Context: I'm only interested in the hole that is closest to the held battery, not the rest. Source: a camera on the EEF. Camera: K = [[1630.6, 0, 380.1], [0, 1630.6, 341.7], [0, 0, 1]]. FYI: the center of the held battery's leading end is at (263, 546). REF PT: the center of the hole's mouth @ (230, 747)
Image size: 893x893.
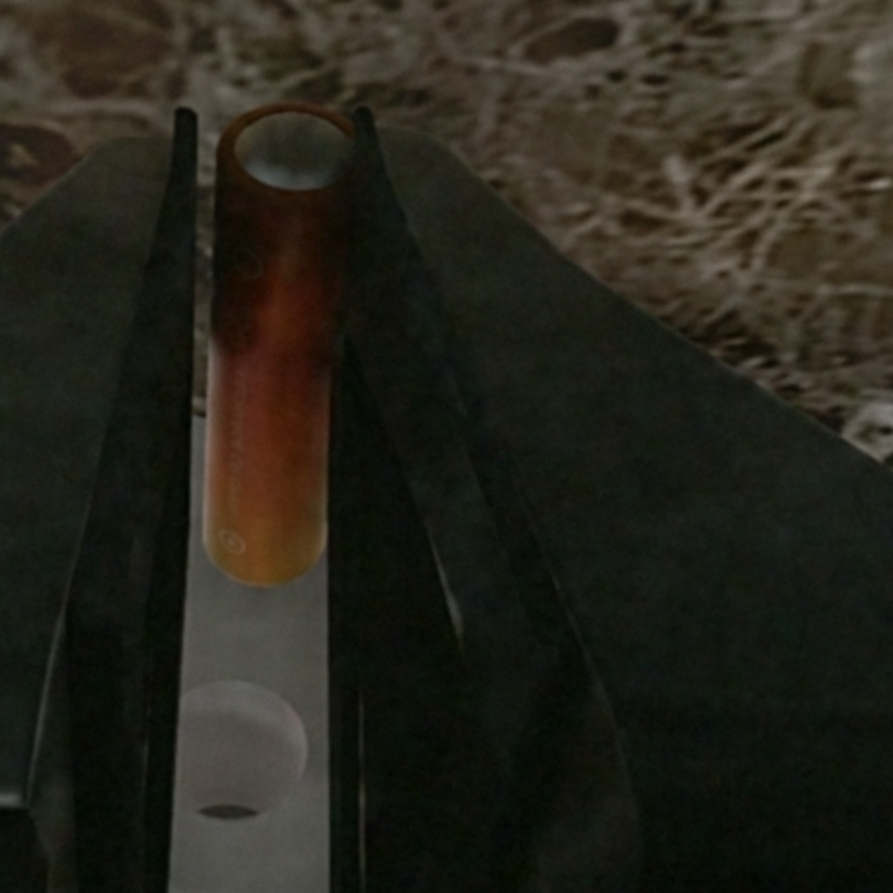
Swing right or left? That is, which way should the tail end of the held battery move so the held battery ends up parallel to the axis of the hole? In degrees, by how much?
Left, 1°

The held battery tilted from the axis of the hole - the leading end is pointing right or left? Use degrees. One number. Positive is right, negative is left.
-1

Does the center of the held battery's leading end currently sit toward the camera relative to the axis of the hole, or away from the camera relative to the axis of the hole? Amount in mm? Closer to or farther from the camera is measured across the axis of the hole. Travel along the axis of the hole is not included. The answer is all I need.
Away, 2.3 mm

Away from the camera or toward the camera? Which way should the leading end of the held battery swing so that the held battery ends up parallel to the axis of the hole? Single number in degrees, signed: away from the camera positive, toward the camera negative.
0
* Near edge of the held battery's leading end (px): (261, 596)
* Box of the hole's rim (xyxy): [153, 680, 306, 819]
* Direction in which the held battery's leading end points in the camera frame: [-0.10, 0.68, 0.73]
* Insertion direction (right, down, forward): [-0.09, 0.67, 0.73]
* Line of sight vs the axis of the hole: 29°

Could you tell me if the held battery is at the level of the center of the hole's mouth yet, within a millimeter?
No
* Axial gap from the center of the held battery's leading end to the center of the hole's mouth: 30.0 mm
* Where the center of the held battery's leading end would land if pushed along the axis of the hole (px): (252, 726)
